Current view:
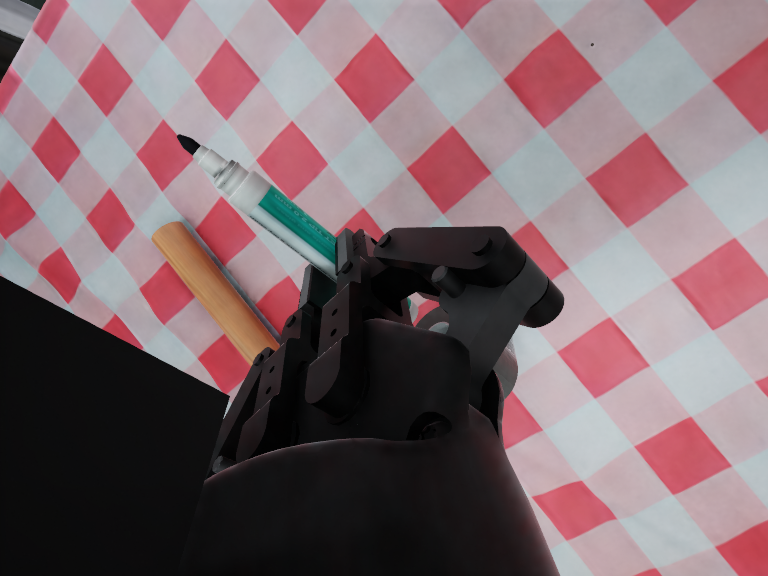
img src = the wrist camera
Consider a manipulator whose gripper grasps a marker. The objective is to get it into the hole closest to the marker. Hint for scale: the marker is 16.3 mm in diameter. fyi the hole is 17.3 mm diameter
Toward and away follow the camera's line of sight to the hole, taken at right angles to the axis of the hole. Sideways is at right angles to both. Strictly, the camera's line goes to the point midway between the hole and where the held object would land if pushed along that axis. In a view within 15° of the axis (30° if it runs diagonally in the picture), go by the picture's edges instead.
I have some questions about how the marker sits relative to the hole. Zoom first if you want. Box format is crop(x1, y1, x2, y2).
crop(370, 290, 470, 390)
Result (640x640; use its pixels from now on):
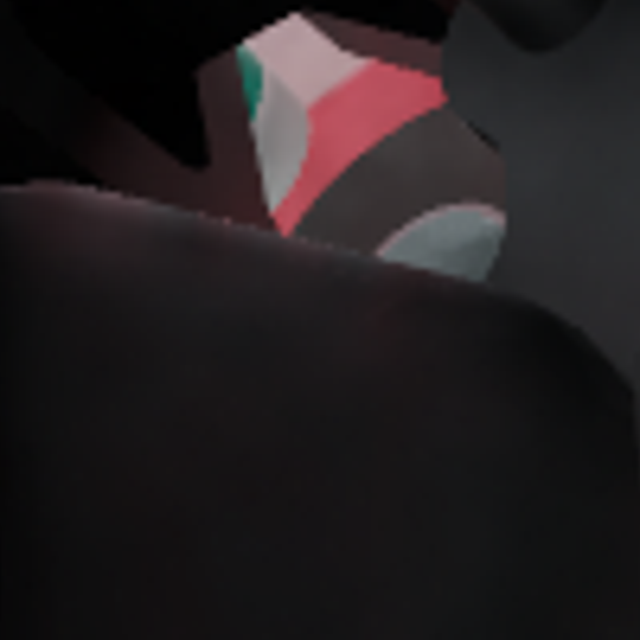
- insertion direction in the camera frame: [0.66, 0.55, 0.50]
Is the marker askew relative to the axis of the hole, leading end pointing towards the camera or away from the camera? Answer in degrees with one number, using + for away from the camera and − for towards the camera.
-4
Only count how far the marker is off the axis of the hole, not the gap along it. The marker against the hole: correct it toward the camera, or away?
toward the camera
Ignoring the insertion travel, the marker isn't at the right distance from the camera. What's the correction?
Bring it closer to the camera.
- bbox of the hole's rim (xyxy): [347, 212, 516, 395]
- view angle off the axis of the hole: 50°
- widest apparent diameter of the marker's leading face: 194 px
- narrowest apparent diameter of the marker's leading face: 102 px
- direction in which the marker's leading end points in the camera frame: [0.70, 0.56, 0.45]
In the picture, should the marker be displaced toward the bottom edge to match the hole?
No
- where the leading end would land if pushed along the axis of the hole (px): [406, 307]
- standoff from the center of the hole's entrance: 21 mm
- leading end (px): [244, 175]
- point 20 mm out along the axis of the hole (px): [278, 178]
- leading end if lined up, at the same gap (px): [267, 168]
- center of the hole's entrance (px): [429, 302]
